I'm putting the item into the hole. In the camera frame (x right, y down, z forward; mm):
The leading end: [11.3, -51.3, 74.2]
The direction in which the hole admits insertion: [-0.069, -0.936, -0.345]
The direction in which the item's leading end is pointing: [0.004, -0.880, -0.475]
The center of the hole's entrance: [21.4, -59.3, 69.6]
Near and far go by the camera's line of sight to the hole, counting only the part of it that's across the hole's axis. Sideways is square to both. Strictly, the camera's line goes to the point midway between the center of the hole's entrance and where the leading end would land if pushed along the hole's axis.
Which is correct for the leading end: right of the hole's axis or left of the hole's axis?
left
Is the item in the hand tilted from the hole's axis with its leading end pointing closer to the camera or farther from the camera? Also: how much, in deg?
7° closer
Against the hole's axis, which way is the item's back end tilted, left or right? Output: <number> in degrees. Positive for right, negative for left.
-6
